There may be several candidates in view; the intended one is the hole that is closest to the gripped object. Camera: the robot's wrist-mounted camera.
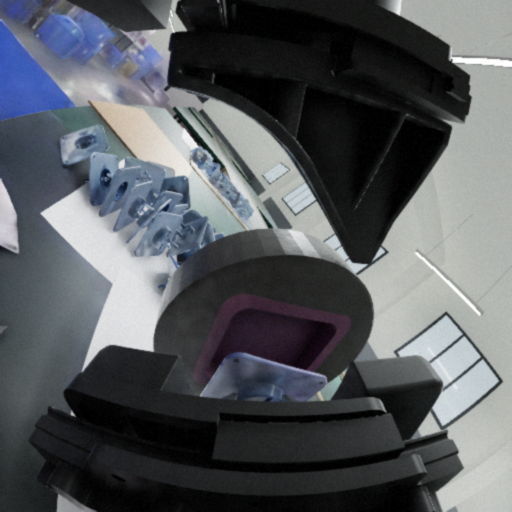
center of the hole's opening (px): [270, 355]
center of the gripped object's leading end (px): [260, 391]
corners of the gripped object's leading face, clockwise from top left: [231, 347], [332, 375], [280, 418], [197, 398]
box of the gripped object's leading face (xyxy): [197, 347, 332, 418]
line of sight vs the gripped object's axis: 59 degrees
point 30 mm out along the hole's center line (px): [280, 396]
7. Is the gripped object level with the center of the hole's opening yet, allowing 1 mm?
no
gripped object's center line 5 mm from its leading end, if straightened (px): [261, 397]
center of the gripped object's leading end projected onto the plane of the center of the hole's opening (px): [257, 374]
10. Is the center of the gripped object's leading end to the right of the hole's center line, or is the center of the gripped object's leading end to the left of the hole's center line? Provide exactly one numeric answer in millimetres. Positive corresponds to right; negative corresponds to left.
-10.8
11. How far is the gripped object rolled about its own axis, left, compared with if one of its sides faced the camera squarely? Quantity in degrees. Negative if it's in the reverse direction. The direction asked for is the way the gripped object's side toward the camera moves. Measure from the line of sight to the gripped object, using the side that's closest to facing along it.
-25
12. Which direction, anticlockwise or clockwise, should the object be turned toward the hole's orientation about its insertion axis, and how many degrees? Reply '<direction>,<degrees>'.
anticlockwise,2
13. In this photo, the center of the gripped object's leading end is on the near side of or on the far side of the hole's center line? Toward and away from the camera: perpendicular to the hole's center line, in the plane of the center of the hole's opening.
far side
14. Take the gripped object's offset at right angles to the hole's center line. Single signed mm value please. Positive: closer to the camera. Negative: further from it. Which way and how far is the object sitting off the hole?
-17.7
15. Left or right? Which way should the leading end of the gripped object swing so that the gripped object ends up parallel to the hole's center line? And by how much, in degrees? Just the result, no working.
left, 10 degrees
